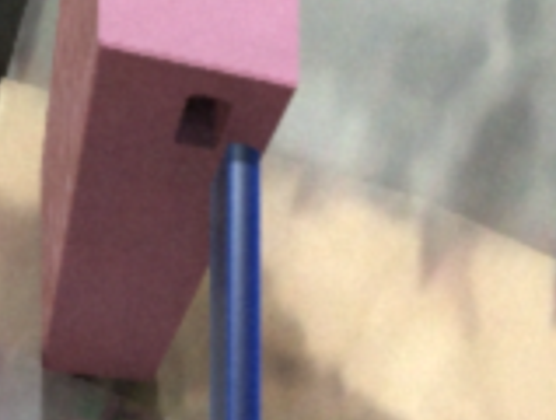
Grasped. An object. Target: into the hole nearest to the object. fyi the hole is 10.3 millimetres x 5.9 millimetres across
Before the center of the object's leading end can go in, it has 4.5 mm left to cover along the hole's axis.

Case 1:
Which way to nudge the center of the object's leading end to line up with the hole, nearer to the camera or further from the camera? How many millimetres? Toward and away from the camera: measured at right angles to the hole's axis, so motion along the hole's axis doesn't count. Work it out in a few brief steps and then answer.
Leading end at (235, 167), hole at (202, 122)
Gap along the axis ≈ 4.5 mm
Pushed straight in, it lands at (235, 132)
Its miss has a component of 8.7 px further from the camera
Scale that way ≈ 5.0 px/mm
Offset = 8.7 / 5.0 = 1.7 mm
Answer: 1.7 mm nearer
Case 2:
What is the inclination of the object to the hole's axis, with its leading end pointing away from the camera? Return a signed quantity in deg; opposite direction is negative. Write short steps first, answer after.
If it were straight, the object would be seen about 59° from end-on
It's seen about 53° from end-on
Its back end leans 59 - 53 = 6° nearer to the camera, so its leading end points further from the camera
Answer: 6
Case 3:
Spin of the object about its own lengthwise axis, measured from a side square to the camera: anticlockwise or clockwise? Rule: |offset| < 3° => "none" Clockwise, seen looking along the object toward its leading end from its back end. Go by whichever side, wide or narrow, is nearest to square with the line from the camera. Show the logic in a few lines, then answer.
Across its leading end, its midline runs from (218, 162) to (251, 171)
Square to the camera, that would run from (218, 166) to (252, 167)
So it's rolled about 18° clockwise
Answer: Clockwise
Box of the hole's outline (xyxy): [172, 92, 235, 150]
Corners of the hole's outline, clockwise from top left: (189, 92), (235, 101), (215, 150), (172, 142)
